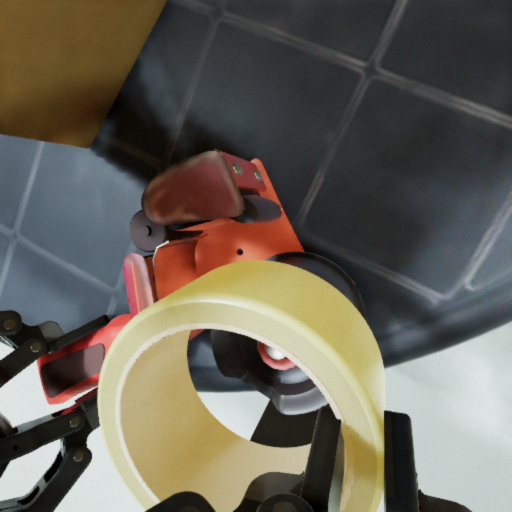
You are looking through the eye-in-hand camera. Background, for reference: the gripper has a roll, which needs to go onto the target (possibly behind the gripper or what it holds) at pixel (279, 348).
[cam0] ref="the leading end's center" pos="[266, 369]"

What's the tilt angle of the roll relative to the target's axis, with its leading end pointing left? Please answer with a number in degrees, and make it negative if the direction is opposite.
-1.7
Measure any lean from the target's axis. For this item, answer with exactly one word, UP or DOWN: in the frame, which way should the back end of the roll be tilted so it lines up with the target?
UP
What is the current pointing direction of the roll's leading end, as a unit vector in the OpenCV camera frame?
[0.30, -0.20, 0.93]
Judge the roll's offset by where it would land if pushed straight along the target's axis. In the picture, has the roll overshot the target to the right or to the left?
It has overshot to the left.
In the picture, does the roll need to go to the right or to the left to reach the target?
It needs to go to the right.
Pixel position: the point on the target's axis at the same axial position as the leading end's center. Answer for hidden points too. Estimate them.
[270, 363]
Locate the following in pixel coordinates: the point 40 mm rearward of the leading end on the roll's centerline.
[232, 425]
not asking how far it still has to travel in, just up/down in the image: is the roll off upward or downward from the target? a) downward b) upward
a
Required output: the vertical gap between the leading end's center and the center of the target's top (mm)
18.6 mm
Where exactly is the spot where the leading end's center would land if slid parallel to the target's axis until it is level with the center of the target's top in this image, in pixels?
[275, 353]
